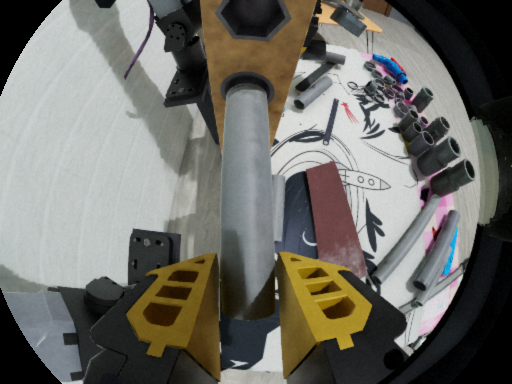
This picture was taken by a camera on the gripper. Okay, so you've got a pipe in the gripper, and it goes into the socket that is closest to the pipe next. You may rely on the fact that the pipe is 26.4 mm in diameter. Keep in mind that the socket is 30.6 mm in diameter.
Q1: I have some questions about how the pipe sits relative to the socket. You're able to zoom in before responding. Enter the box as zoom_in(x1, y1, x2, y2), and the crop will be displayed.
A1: zoom_in(140, 20, 390, 270)
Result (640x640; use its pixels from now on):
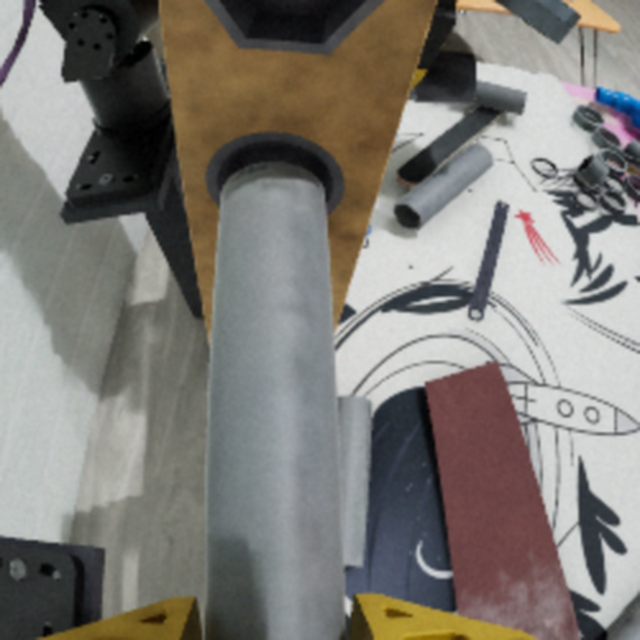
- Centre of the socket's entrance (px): (274, 185)
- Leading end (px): (273, 197)
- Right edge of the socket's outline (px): (332, 193)
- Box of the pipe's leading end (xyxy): [221, 160, 324, 229]
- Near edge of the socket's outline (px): (280, 141)
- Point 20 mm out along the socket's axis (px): (266, 241)
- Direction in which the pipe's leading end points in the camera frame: [-0.02, -0.97, 0.25]
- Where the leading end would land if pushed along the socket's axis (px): (274, 185)
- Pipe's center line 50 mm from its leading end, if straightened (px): (251, 370)
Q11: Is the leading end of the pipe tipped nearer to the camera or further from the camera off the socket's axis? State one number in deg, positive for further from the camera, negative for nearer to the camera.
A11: -1
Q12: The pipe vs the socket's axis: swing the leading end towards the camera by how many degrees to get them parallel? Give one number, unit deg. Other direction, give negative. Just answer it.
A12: -1
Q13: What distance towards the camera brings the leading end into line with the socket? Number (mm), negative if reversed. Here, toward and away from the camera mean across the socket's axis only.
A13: 0.0
